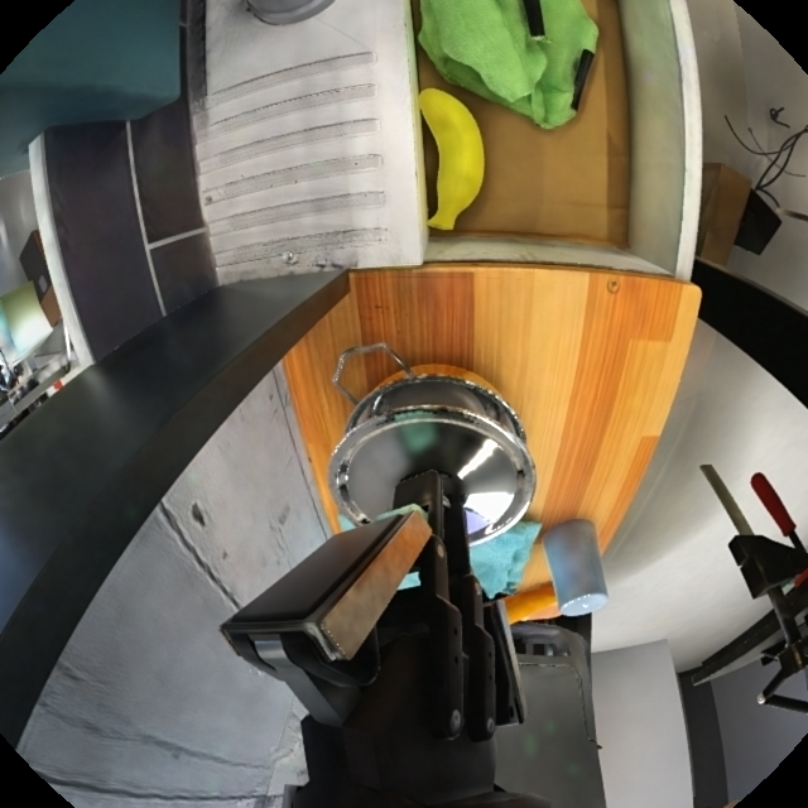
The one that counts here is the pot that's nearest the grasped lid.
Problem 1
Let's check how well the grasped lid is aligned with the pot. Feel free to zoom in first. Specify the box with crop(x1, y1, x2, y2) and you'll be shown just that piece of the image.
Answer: crop(310, 270, 670, 630)
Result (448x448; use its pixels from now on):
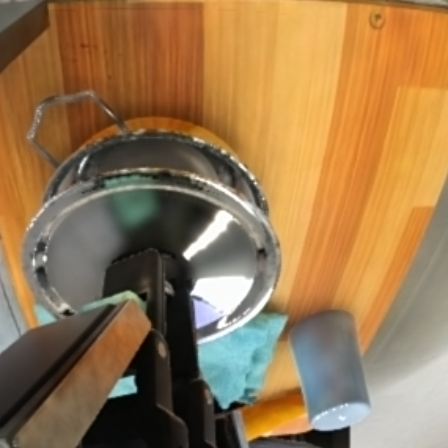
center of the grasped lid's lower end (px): (150, 273)
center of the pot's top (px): (154, 233)
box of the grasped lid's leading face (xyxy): [40, 182, 261, 336]
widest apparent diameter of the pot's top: 230 px
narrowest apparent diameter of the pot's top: 173 px
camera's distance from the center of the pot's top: 19.2 cm
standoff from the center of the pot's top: 25.6 mm
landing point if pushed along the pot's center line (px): (153, 229)
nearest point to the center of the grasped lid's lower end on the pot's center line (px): (151, 277)
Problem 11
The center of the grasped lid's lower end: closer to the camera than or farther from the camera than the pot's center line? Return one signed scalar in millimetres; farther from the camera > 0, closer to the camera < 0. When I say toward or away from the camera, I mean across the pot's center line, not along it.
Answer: -2.6
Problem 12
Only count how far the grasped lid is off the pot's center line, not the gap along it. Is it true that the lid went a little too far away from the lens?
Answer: No
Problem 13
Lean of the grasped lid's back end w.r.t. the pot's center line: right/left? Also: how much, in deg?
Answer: right, 1.2°
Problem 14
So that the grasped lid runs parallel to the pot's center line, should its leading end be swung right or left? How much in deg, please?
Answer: right, 1.2°
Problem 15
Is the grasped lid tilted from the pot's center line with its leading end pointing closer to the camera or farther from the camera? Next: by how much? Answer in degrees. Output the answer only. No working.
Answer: 0.0°
